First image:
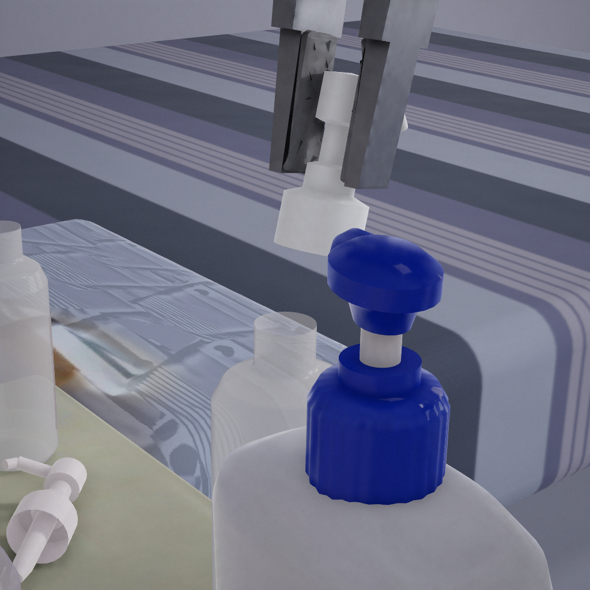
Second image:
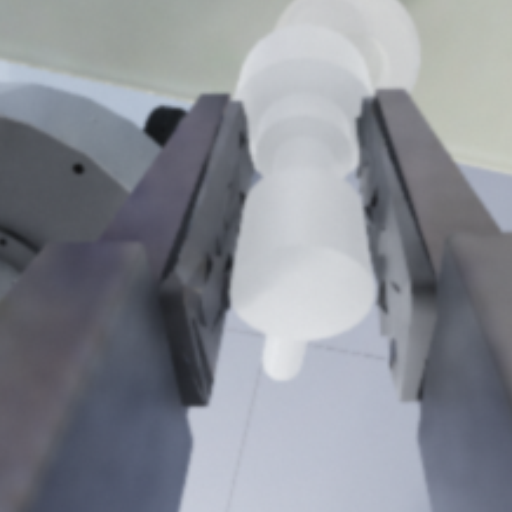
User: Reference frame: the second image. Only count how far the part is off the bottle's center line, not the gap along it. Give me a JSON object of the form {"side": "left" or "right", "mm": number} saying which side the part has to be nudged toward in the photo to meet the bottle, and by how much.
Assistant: {"side": "right", "mm": 11.4}
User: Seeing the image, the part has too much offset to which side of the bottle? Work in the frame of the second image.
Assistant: The left
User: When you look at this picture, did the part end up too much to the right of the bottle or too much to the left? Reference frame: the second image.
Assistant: left
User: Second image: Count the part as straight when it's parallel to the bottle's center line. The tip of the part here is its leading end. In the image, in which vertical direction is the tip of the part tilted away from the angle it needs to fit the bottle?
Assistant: Up
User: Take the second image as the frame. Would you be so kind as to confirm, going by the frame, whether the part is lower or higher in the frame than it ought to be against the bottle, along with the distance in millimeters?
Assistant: Higher, 0.9 mm
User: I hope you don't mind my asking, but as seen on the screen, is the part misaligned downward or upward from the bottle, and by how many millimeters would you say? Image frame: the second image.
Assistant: Upward, 0.9 mm
